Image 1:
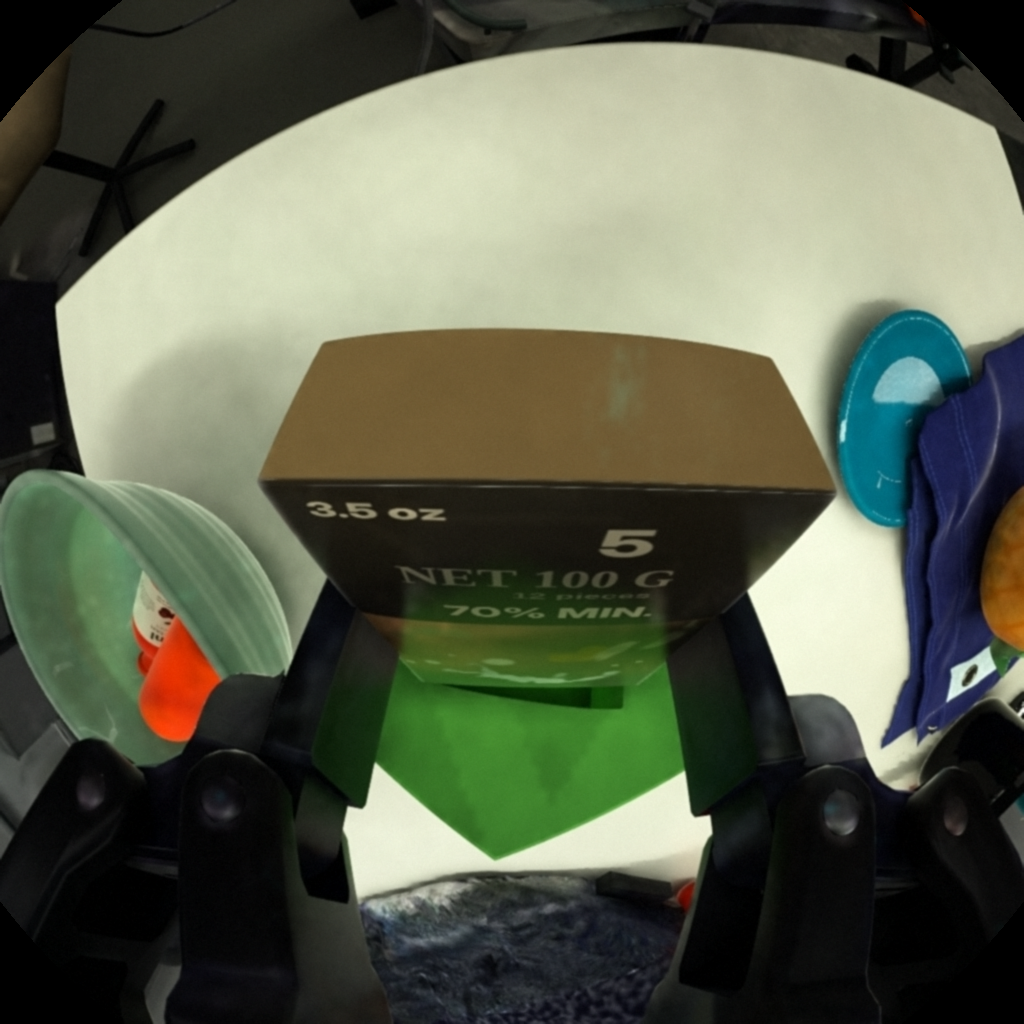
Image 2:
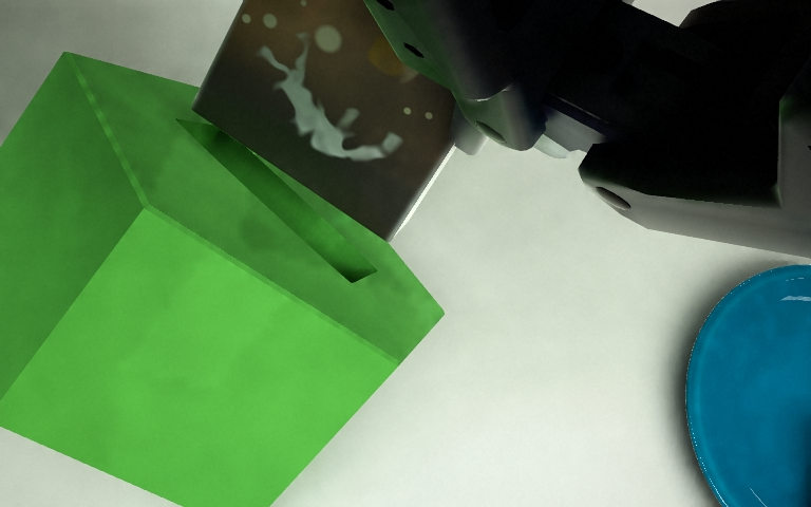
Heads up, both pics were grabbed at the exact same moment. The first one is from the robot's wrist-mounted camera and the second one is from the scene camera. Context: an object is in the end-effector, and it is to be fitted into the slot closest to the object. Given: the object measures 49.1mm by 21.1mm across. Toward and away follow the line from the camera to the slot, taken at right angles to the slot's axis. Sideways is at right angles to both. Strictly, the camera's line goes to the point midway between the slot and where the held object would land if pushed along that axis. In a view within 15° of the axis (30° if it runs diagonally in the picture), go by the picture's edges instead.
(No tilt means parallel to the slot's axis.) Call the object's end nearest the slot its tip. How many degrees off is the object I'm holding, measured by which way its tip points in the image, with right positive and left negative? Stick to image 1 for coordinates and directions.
4.7°
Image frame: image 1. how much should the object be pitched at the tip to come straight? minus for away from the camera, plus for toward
+7.5°
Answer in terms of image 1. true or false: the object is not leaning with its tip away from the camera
false
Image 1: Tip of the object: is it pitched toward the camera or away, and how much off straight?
Away, 7.5°
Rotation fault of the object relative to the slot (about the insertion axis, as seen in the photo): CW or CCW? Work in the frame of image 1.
CCW
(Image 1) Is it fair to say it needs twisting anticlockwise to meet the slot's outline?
No
